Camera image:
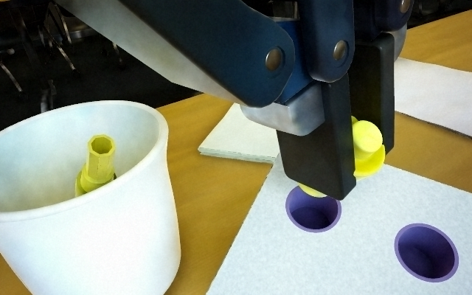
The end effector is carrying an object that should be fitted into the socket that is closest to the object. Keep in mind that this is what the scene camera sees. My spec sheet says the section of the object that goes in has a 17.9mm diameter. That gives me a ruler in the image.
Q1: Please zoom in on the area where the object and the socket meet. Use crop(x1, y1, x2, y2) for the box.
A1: crop(270, 70, 460, 260)
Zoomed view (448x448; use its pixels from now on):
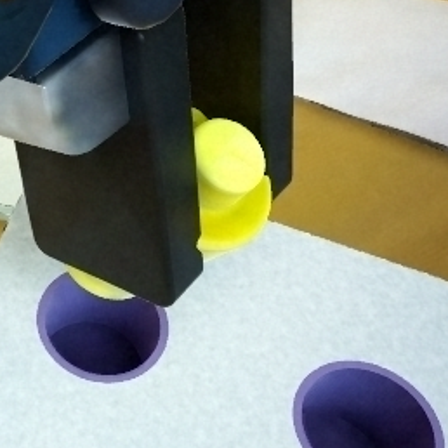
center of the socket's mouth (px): (102, 321)
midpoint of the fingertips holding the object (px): (160, 221)

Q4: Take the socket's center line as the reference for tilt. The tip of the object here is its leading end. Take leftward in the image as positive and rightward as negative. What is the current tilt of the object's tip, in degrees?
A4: 20°

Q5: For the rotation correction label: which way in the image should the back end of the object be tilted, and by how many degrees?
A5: Left, 20°

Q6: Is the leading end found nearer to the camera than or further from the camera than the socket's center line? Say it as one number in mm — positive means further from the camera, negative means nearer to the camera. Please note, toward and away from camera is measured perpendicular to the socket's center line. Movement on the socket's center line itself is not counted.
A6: +0.7

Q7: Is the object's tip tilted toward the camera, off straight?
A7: No.
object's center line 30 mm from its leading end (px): (221, 160)
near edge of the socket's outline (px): (90, 373)
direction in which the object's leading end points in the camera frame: [-0.24, 0.40, 0.88]
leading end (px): (108, 247)
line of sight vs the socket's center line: 27 degrees
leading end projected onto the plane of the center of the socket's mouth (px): (93, 315)
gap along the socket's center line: 21.8 mm
